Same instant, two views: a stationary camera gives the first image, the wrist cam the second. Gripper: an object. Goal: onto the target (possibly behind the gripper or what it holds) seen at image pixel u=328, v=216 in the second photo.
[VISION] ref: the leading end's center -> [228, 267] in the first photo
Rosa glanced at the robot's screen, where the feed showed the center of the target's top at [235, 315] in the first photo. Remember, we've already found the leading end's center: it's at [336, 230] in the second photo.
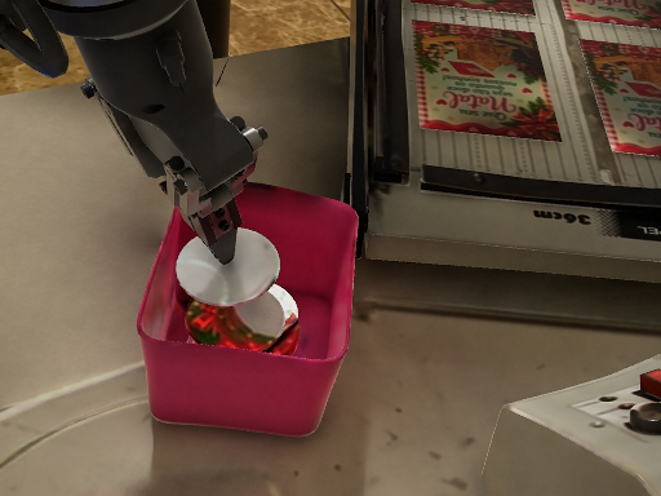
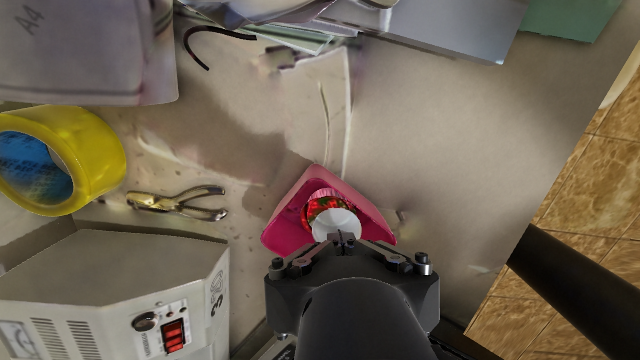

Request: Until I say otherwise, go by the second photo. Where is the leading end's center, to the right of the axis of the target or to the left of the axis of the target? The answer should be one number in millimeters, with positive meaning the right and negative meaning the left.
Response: +6.8
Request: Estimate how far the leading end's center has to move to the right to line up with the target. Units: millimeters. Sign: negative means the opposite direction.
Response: -6.8
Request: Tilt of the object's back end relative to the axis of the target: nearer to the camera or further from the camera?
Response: Nearer
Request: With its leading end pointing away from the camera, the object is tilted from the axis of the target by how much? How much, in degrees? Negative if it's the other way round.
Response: +8
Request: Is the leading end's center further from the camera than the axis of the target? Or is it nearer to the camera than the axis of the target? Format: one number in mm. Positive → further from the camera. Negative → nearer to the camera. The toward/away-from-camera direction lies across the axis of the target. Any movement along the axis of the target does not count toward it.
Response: -0.8
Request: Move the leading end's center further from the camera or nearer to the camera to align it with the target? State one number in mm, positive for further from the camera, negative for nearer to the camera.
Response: +0.8
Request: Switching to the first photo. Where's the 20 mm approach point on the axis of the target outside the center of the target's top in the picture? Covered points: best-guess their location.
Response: [236, 288]
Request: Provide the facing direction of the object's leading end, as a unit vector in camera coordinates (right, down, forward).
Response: [-0.01, 0.68, 0.73]
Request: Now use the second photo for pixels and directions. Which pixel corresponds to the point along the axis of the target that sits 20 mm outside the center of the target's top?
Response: [329, 226]
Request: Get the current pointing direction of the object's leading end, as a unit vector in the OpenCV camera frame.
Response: [0.02, -0.25, 0.97]
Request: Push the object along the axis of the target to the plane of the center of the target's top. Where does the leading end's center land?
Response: [334, 215]
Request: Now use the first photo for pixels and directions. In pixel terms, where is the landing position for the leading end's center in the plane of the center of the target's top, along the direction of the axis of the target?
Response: [226, 308]
